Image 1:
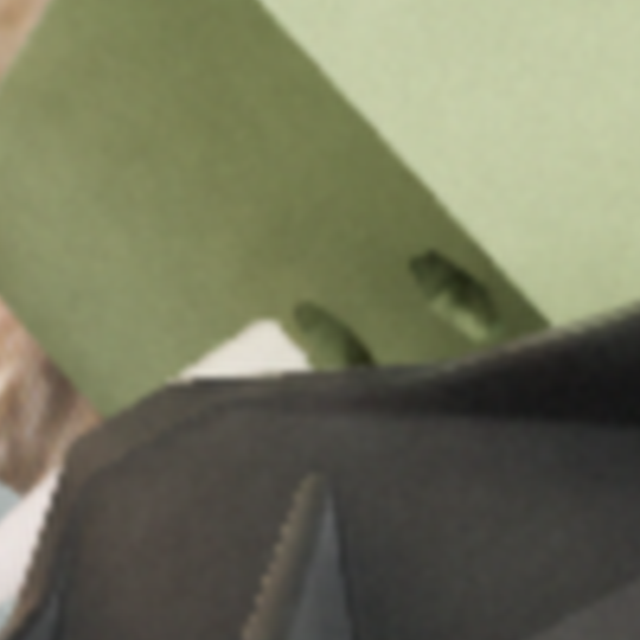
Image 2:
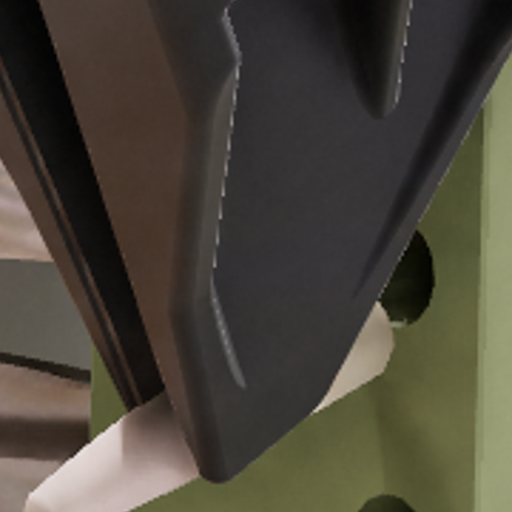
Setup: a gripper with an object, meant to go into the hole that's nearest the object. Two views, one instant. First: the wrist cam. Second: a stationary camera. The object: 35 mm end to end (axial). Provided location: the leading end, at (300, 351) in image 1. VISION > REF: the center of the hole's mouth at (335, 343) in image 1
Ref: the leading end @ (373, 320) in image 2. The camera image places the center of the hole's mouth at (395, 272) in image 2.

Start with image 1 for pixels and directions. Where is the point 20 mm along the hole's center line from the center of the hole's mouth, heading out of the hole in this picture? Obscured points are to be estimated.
(175, 512)
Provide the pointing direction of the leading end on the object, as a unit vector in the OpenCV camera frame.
[0.83, -0.55, 0.11]
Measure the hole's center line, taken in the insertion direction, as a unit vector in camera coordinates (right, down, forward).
[0.67, -0.58, 0.47]
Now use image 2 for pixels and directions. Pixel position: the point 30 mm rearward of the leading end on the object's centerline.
(82, 488)
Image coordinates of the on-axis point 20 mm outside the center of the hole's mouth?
(213, 305)
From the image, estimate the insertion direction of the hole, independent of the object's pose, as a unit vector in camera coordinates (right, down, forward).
[0.68, -0.13, 0.72]
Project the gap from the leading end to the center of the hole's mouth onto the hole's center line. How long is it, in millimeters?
1 mm
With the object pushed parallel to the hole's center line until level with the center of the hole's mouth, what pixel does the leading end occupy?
(385, 317)
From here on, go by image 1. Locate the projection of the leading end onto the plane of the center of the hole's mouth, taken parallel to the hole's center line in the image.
(310, 341)
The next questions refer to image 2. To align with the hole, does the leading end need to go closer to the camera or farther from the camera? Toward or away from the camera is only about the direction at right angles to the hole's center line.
Closer
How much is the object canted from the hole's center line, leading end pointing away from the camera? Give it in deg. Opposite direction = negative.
-15
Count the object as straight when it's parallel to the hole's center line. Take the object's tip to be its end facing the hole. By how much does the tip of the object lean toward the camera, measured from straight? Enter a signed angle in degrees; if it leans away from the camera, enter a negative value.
15°
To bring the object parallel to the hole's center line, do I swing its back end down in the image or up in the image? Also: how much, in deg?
Up, 18 deg
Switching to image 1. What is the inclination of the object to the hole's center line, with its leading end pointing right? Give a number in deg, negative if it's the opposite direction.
12
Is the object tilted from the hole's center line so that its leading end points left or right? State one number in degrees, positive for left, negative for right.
-12
